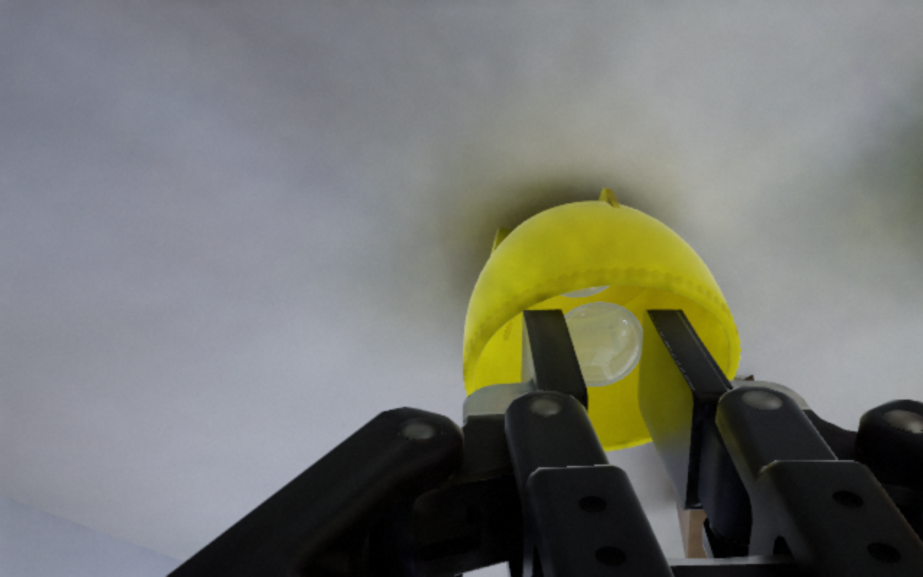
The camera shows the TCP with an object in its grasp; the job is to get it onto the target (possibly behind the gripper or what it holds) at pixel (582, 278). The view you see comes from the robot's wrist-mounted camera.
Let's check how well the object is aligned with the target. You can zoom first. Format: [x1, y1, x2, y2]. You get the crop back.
[380, 130, 690, 440]
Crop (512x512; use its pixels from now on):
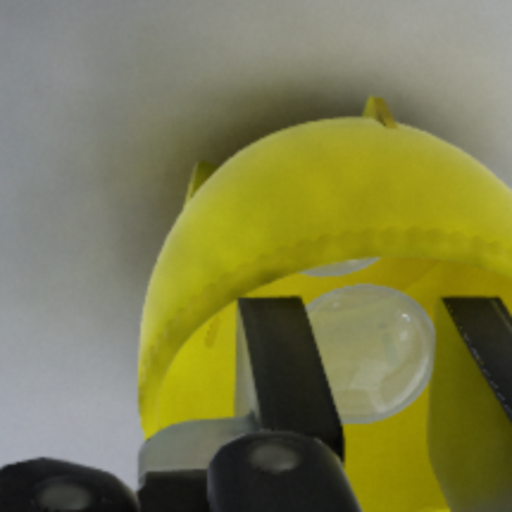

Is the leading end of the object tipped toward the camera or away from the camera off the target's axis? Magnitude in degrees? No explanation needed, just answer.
8° away

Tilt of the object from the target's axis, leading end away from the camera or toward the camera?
Away

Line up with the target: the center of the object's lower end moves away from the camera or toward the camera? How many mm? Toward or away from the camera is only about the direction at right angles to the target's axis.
9.0 mm away

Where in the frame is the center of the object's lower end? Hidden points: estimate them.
(354, 341)

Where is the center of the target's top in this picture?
(335, 245)

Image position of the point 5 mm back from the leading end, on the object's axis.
(360, 369)

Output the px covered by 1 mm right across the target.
7.4

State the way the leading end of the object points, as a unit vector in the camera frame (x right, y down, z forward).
[-0.03, -0.61, 0.79]

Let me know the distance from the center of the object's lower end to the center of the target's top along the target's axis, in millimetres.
25.5

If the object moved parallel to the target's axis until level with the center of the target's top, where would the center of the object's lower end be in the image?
(327, 198)
